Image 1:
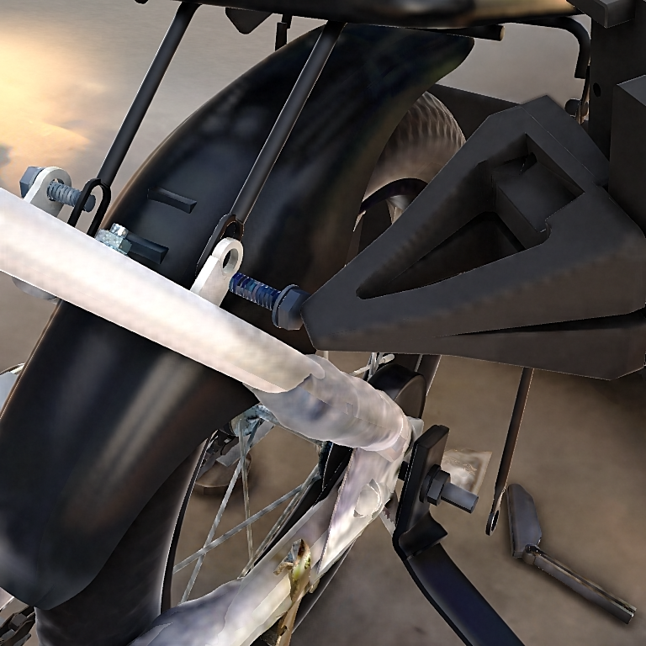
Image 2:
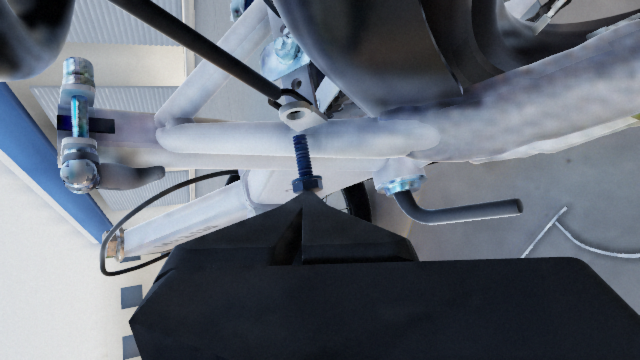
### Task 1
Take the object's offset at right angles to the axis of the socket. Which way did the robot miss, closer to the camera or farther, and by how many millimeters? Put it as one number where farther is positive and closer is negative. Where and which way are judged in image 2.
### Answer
+6.4 mm

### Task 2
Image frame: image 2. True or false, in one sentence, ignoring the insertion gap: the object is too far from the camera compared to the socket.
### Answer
True, it is too far from the camera.

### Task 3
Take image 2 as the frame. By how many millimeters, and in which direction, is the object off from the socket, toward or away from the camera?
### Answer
6.4 mm away from the camera

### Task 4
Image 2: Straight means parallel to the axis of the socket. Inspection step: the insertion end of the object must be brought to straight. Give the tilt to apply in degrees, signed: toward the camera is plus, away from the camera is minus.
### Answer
-4°

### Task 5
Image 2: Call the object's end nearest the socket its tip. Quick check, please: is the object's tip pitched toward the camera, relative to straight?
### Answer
Yes
